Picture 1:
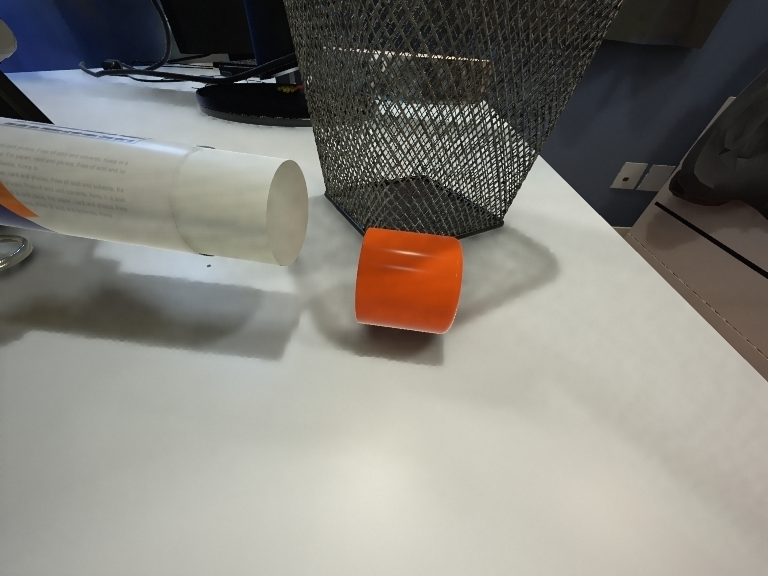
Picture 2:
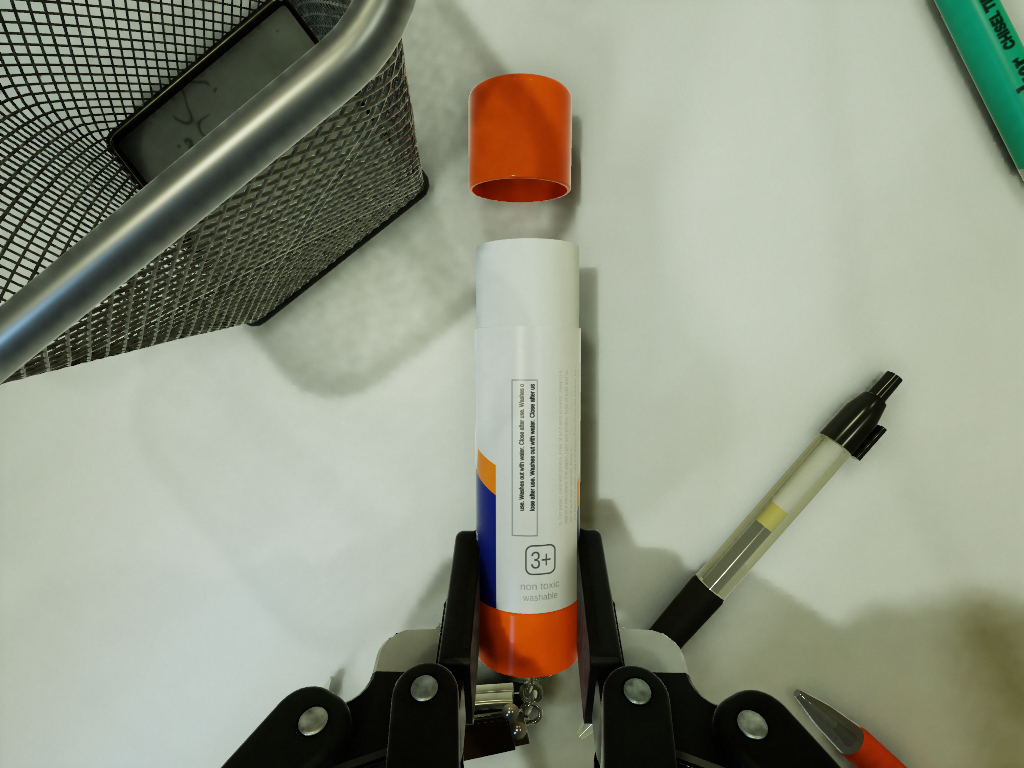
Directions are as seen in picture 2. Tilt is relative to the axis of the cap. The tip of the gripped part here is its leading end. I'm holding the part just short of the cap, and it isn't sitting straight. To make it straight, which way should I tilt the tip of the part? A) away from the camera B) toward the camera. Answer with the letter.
B
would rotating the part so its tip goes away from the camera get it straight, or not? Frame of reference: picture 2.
no
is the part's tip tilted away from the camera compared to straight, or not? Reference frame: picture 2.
yes
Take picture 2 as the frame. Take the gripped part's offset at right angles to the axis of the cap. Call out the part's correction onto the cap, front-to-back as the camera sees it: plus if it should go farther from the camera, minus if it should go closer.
+17.7 mm
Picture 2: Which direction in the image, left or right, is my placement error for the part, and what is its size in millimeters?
Right, 2.1 mm
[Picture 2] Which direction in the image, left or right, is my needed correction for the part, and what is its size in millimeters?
Left, 2.1 mm
